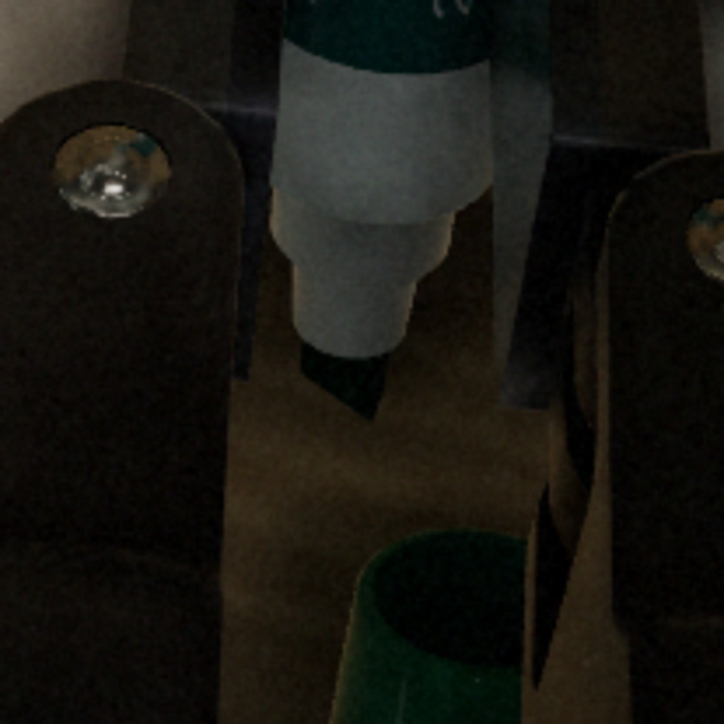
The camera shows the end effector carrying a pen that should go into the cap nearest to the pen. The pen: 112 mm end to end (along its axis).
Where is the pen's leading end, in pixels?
[355, 400]
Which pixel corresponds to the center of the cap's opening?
[479, 597]
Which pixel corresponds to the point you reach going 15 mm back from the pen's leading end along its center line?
[379, 206]
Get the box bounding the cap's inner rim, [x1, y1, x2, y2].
[373, 533, 587, 666]
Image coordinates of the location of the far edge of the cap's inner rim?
[483, 534]
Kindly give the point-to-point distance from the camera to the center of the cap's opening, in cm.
19.7 cm
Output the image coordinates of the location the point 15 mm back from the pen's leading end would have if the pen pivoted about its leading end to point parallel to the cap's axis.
[374, 187]
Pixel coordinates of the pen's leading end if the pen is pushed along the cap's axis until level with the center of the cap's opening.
[343, 536]
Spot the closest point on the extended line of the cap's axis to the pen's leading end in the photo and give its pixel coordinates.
[493, 458]
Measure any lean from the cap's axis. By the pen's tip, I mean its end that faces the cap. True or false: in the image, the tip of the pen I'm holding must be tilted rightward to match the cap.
True
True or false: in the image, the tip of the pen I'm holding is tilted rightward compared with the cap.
False
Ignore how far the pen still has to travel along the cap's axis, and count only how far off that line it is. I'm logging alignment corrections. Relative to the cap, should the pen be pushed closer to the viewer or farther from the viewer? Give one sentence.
It should be pushed closer to the viewer.
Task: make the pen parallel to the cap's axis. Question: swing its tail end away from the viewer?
Yes
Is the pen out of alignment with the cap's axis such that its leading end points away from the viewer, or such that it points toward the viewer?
Away
